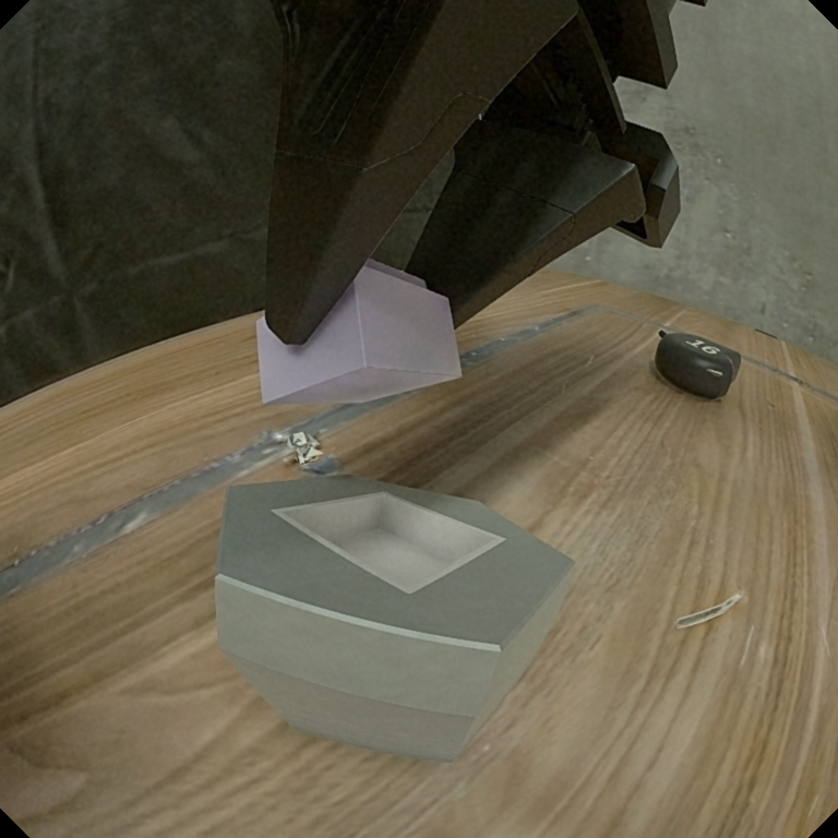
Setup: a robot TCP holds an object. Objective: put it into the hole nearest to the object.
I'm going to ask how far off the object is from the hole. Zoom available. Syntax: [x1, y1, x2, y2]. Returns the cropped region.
[120, 220, 570, 670]
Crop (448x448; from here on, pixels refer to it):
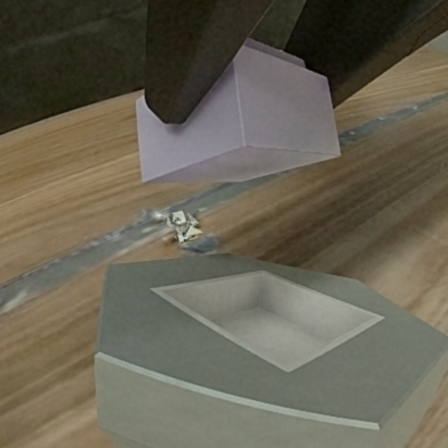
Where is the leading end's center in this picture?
(242, 169)
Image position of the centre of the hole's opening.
(272, 306)
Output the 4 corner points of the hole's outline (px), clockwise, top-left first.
(161, 290), (264, 272), (375, 316), (286, 364)
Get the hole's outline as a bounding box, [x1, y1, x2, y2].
[161, 272, 375, 364]
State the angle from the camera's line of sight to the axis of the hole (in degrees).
68.2
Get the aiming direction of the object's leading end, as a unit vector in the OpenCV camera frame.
[0.15, 0.99, -0.06]
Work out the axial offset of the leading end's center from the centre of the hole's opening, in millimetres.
28.0
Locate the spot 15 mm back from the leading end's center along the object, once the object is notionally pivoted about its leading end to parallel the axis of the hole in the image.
(255, 100)
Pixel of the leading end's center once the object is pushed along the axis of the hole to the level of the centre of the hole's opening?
(223, 291)
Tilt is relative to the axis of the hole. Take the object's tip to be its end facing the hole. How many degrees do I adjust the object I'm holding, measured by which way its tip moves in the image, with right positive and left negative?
-18.3°
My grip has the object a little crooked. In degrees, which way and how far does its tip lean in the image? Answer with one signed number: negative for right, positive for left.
-18.3°
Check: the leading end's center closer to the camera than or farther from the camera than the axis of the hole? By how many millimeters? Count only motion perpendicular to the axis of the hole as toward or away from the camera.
4.8 mm farther
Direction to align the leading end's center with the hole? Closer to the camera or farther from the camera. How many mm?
4.8 mm closer
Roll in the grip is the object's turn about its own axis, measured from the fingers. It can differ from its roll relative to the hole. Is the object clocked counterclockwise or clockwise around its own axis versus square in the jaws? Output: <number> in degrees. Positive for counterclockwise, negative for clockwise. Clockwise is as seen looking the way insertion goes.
0.4
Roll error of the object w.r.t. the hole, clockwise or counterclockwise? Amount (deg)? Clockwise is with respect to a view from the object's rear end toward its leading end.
0.1 degrees clockwise
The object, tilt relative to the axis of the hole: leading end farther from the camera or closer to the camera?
closer
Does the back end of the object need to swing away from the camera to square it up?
No
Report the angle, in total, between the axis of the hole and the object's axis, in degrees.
21.1
